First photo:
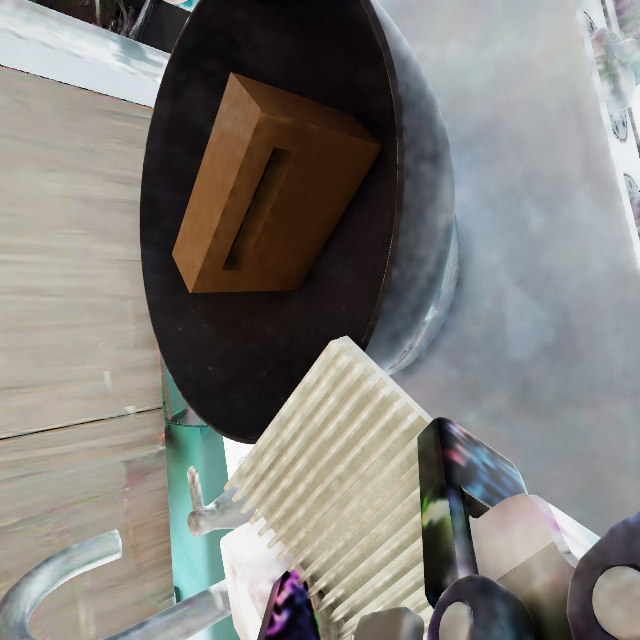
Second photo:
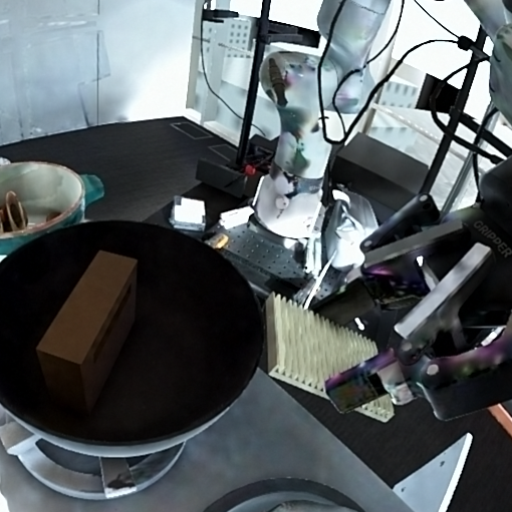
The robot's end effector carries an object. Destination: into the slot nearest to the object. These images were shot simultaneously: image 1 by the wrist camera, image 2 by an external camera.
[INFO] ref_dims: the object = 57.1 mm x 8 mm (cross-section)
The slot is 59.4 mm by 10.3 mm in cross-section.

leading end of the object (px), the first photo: [279, 418]
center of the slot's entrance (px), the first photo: [255, 216]
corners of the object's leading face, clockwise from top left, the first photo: [329, 340], [346, 335], [242, 475], [222, 488]
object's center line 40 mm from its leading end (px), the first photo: [392, 548]
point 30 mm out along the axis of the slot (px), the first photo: [288, 267]
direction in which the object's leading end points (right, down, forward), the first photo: [-0.67, -0.66, 0.34]
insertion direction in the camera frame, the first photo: [-0.47, -0.74, 0.47]
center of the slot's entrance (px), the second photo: [113, 321]
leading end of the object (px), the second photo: [271, 328]
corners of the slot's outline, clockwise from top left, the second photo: [131, 282], [130, 293], [94, 364], [93, 354]
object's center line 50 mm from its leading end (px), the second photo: [345, 362]
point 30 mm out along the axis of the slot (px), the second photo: [161, 335]
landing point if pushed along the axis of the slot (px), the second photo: [112, 283]
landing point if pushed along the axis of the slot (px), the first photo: [175, 210]
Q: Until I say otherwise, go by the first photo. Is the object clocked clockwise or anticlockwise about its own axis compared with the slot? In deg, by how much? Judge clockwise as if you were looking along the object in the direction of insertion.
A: clockwise, 10°
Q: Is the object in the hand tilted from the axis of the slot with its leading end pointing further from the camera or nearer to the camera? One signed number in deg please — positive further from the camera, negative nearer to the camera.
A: -7
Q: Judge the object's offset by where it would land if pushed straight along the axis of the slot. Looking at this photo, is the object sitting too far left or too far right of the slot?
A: It's sitting too far left.
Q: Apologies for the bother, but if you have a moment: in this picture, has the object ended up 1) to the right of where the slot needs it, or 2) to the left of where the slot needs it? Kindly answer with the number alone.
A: 2
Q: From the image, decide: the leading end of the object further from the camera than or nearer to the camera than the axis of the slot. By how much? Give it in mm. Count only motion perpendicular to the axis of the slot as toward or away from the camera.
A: nearer, 21 mm
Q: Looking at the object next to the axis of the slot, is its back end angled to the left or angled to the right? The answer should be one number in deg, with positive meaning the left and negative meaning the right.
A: -13
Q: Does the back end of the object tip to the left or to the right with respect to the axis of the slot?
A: right
